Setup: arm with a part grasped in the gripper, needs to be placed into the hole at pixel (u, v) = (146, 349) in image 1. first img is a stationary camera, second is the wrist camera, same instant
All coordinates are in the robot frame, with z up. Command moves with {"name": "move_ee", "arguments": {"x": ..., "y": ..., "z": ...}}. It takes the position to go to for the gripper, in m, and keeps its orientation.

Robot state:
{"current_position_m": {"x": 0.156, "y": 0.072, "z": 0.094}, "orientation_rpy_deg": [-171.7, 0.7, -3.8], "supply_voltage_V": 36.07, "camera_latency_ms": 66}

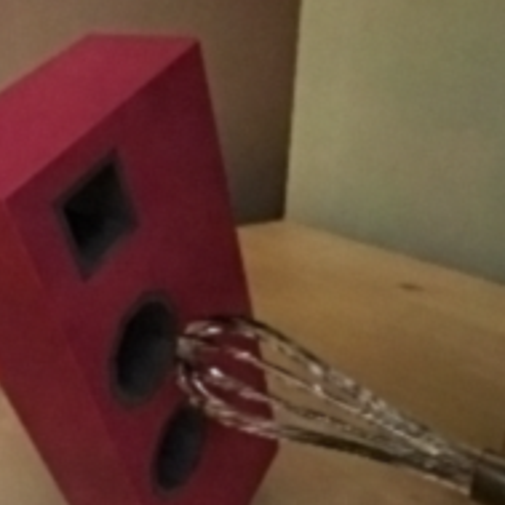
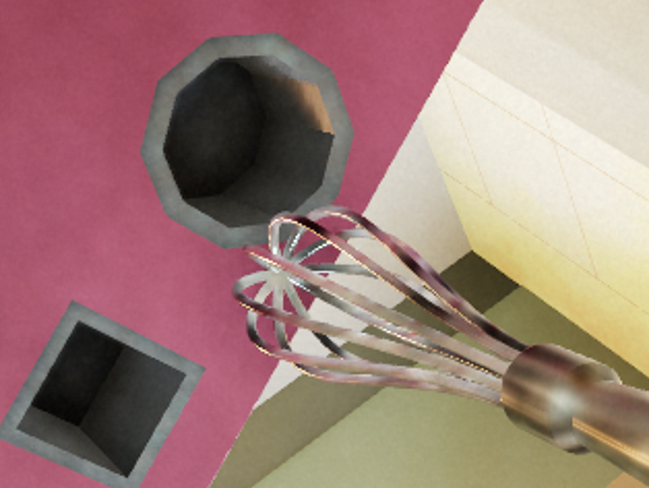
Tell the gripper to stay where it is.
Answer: {"name": "move_ee", "arguments": {"x": 0.156, "y": 0.072, "z": 0.094}}
